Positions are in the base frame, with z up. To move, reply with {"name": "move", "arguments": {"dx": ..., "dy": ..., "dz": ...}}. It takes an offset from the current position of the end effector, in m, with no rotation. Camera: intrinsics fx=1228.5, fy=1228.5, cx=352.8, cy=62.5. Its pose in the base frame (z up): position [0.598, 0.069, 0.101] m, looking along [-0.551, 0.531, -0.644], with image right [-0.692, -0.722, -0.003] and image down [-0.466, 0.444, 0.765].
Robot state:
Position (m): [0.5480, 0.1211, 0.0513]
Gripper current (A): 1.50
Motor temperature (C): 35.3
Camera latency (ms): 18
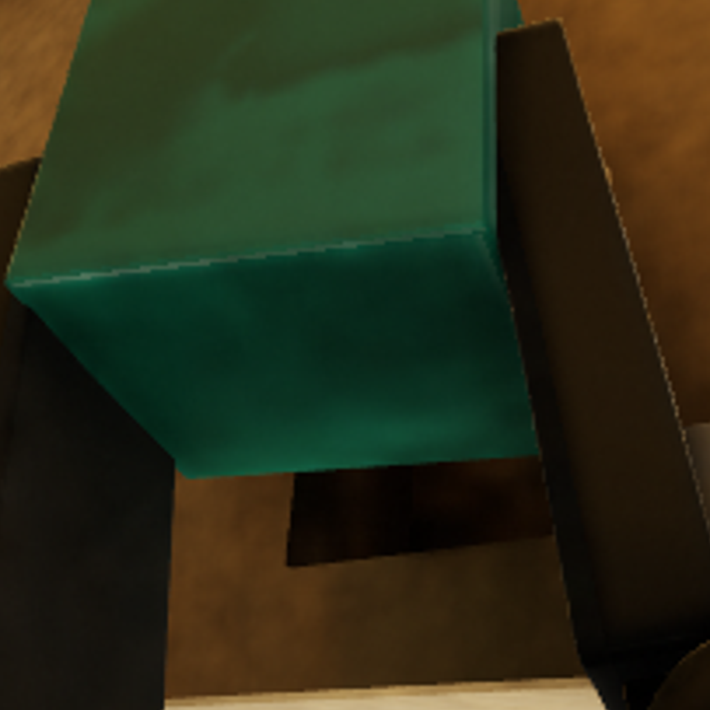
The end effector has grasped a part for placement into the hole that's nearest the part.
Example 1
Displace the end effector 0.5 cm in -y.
{"name": "move", "arguments": {"dx": 0.0000, "dy": -0.0050, "dz": 0.0000}}

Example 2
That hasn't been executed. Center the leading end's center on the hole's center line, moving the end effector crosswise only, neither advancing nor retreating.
{"name": "move", "arguments": {"dx": -0.0001, "dy": -0.0010, "dz": 0.0029}}
